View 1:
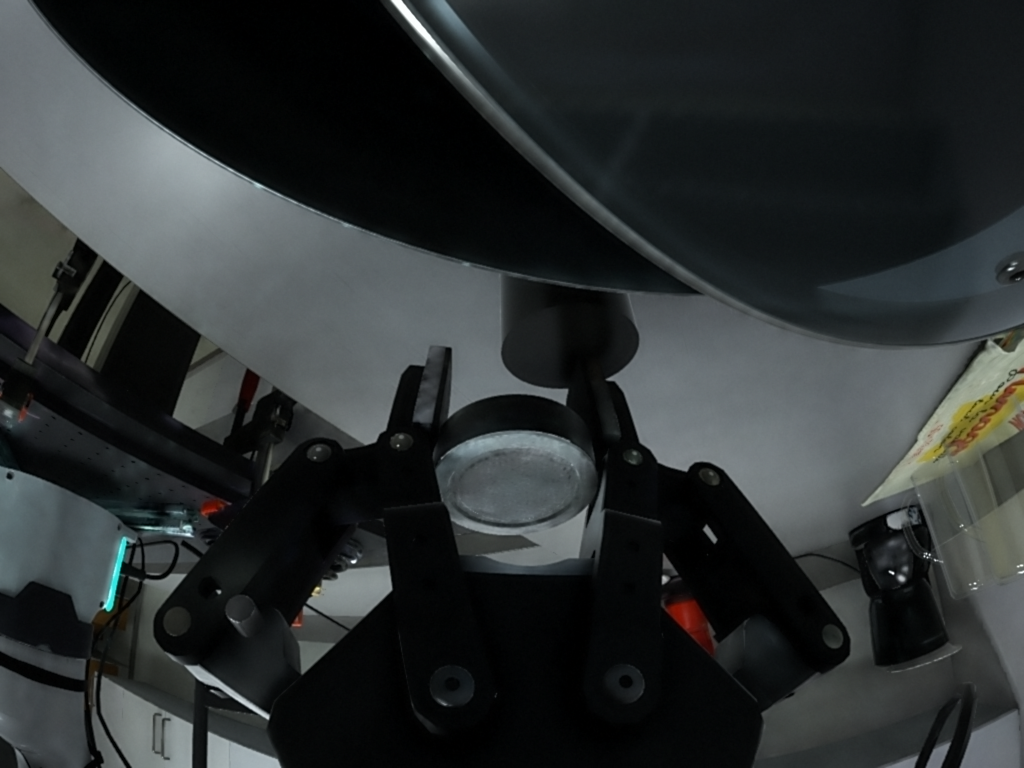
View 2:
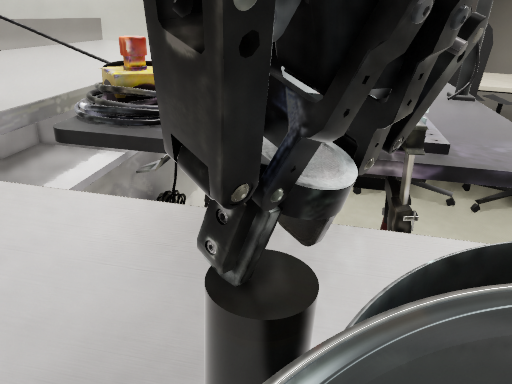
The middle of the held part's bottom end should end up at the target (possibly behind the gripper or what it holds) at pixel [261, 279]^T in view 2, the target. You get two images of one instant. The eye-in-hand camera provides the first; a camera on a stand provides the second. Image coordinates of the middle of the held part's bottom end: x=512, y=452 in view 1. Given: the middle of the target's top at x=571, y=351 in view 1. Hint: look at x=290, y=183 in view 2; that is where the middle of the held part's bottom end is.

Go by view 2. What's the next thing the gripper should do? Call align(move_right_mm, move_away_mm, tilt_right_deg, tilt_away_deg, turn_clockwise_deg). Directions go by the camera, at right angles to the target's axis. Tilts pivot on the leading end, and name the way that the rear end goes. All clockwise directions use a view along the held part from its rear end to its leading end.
align(-7.6, -16.7, -13, 8, 0)
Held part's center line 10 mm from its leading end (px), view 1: x=514, y=482
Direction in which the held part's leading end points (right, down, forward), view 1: [-0.04, -0.65, 0.76]
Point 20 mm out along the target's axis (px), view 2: x=264, y=230
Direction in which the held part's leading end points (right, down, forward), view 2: [-0.26, 0.80, 0.53]
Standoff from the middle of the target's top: 0.0306 m
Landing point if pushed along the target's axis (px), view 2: x=283, y=255
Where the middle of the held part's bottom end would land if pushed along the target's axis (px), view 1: x=508, y=357
